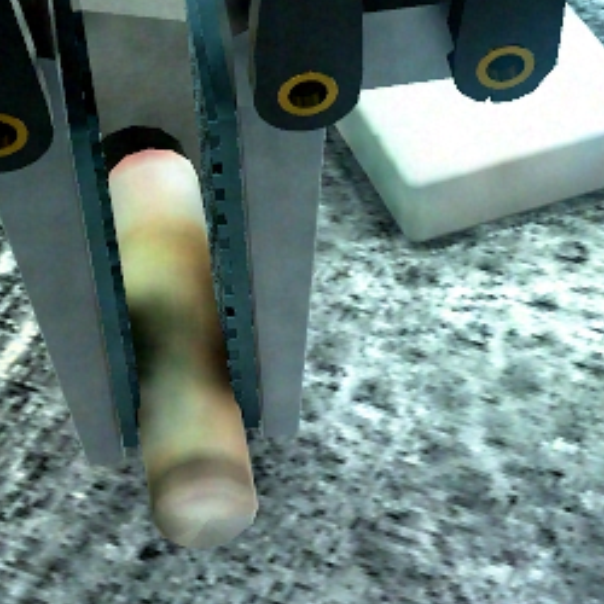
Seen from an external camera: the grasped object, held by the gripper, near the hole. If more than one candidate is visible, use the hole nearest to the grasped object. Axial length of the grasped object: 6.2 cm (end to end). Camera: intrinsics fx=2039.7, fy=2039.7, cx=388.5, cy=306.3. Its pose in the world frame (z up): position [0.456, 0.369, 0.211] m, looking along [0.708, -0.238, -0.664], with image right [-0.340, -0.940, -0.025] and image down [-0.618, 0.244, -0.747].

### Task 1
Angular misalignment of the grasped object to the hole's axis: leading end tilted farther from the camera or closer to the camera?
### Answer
closer
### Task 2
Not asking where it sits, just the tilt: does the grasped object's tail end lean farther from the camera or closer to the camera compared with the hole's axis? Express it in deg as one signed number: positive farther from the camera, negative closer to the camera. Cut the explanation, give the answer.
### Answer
5
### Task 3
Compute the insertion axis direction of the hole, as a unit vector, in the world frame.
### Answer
[0.99, -0.16, 0.00]
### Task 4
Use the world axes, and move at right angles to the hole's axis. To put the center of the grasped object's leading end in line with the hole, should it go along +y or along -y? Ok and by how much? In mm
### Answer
+y, 1.6 mm
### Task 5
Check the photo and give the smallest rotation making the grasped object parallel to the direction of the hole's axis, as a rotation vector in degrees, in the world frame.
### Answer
[1, 5, 0]
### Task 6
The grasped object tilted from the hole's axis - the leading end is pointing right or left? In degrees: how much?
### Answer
0 degrees
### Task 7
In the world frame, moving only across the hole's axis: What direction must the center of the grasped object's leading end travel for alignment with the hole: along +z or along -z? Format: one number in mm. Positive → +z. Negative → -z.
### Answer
-0.8
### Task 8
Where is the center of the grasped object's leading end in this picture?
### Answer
(151, 177)
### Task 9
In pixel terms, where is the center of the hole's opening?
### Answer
(137, 165)
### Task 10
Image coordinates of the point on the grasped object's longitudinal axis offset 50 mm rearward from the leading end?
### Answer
(194, 446)
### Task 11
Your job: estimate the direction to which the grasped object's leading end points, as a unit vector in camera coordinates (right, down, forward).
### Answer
[-0.19, -0.71, 0.68]
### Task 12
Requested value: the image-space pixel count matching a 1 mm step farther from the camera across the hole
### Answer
5.6
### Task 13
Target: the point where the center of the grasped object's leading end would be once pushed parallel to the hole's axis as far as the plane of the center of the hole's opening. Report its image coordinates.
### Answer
(148, 160)
